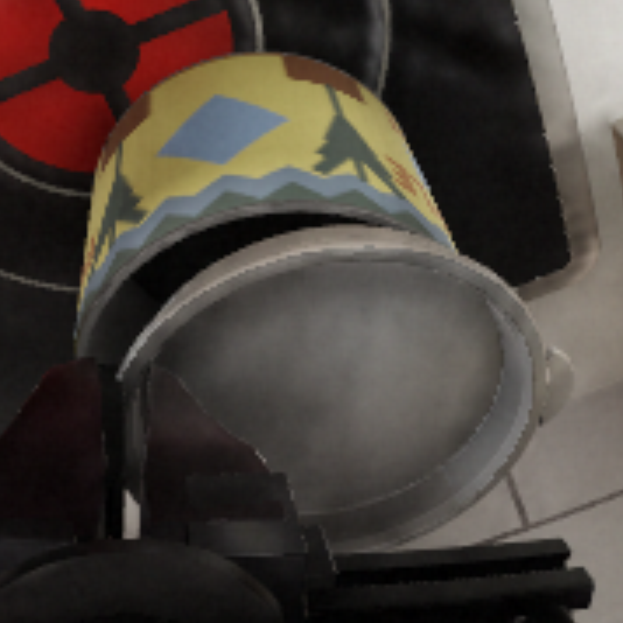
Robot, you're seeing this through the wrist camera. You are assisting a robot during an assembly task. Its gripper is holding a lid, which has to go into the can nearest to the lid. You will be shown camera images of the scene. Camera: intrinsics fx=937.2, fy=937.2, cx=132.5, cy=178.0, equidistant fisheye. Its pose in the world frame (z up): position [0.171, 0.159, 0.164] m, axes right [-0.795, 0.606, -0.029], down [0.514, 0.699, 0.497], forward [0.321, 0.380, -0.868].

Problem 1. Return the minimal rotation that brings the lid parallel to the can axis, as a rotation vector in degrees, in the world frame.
[1, 1, 0]

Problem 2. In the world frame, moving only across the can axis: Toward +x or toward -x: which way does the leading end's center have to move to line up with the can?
+x

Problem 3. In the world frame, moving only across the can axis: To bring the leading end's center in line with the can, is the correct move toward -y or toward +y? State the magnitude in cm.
0.5 cm -y

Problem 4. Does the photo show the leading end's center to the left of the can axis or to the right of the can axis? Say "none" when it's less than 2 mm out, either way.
Right

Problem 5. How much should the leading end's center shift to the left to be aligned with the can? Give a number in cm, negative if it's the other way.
+0.6

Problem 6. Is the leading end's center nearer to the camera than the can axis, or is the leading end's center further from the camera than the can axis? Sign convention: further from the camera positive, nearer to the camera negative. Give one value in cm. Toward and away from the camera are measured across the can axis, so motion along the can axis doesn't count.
+0.2
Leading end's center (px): (324, 385)
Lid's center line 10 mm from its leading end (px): (334, 432)
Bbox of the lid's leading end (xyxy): [131, 224, 508, 508]
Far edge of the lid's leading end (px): (340, 504)
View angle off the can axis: 43°

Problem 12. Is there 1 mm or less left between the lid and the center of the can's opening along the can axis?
Yes
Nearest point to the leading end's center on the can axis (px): (282, 382)
